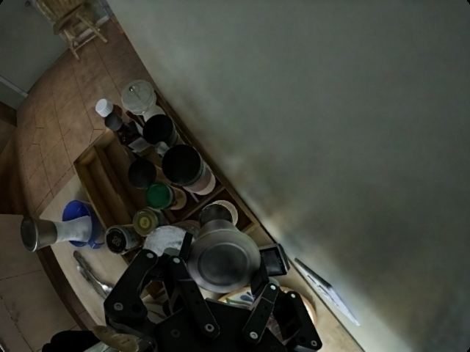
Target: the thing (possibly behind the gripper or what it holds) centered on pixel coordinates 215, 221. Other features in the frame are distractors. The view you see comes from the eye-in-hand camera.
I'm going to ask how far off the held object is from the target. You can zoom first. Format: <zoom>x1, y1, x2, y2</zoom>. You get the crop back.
<zoom>160, 180, 270, 290</zoom>
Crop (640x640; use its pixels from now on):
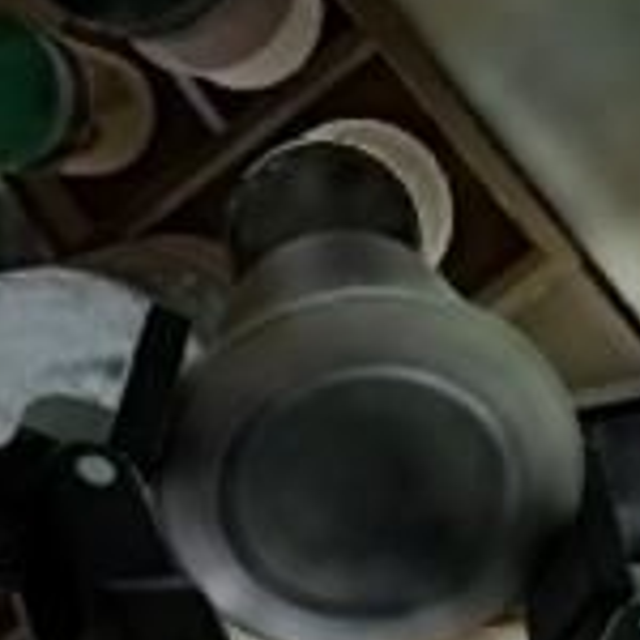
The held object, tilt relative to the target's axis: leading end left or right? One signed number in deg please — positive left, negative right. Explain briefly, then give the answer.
Leading end at [342, 346]
50 mm back along its center line: [364, 464]
If it were straight, that would be at [319, 396]
The difference has a component of 44.3 px right
At about 6.48 px/mm, that's 44.3 / 6.48 = 6.8 mm
Its rear end leans asin(6.8 / 50) = 8° that way, so its leading end points left
Final answer: 8
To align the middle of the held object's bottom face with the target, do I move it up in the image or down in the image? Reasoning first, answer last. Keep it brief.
Leading end at [342, 346], target at [319, 241]
Gap along the axis ≈ 33.6 mm
Pushed straight on, it lands at [353, 322]
Its miss has a component of 81.2 px down in the image
Scale that way ≈ 4.4 px/mm
Offset = 81.2 / 4.4 = 18.5 mm
Final answer: up
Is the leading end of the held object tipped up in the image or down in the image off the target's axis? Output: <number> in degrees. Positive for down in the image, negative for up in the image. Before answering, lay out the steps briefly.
Leading end at [342, 346]
50 mm back along its center line: [364, 464]
If it were straight, that would be at [319, 396]
The difference has a component of 69.8 px down in the image
At about 6.18 px/mm, that's 69.8 / 6.18 = 11.3 mm
Its rear end leans asin(11.3 / 50) = 13° that way, so its leading end points up in the image
Final answer: -13
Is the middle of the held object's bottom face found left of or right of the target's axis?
right
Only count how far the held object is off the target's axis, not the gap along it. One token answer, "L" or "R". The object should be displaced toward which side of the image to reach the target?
L
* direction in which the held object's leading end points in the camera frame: [-0.14, -0.07, 0.99]
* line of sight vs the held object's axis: 22°
